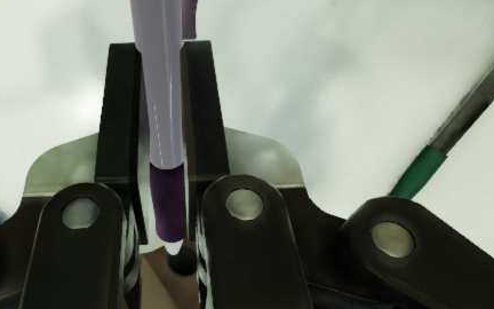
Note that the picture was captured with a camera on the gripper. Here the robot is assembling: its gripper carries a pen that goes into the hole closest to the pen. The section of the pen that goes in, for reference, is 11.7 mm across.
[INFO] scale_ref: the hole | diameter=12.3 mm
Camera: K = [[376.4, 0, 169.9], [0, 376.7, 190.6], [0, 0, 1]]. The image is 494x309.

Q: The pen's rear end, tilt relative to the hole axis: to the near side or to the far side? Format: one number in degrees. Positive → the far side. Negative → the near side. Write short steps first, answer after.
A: Leading end at (173, 250)
50 mm back along its center line: (167, 163)
If it were straight, that would be at (195, 161)
The difference has a component of 7.7 px to the near side
At about 2.52 px/mm, that's 7.7 / 2.52 = 3.1 mm
Its rear end leans asin(3.1 / 50) = 4° that way, so its leading end points to the far side
So: -4

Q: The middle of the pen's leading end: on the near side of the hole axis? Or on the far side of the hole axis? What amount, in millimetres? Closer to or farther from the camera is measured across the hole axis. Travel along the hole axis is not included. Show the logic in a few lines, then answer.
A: Leading end at (173, 250), hole at (184, 261)
Gap along the axis ≈ 2.8 mm
Pushed straight in, it lands at (172, 254)
Its miss has a component of 3.7 px to the far side
Scale that way ≈ 2.23 px/mm
Offset = 3.7 / 2.23 = 1.7 mm
So: 1.7 mm to the far side

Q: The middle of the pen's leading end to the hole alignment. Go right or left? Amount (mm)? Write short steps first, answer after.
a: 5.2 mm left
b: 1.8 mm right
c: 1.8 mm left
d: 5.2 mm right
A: Leading end at (173, 250), hole at (184, 261)
Gap along the axis ≈ 2.8 mm
Pushed straight in, it lands at (172, 254)
Its miss has a component of 13.3 px left
Scale that way ≈ 2.56 px/mm
Offset = 13.3 / 2.56 = 5.2 mm
So: d

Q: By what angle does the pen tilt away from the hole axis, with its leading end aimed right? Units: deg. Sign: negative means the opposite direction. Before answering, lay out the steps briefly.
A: Leading end at (173, 250)
50 mm back along its center line: (167, 163)
If it were straight, that would be at (195, 161)
The difference has a component of 26.3 px left
At about 3.5 px/mm, that's 26.3 / 3.5 = 7.5 mm
Its rear end leans asin(7.5 / 50) = 9° that way, so its leading end points right
So: 9

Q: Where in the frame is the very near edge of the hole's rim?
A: (180, 275)

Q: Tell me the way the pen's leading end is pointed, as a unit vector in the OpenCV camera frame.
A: [0.04, 0.62, 0.79]

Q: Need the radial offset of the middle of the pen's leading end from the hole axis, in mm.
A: 5.5
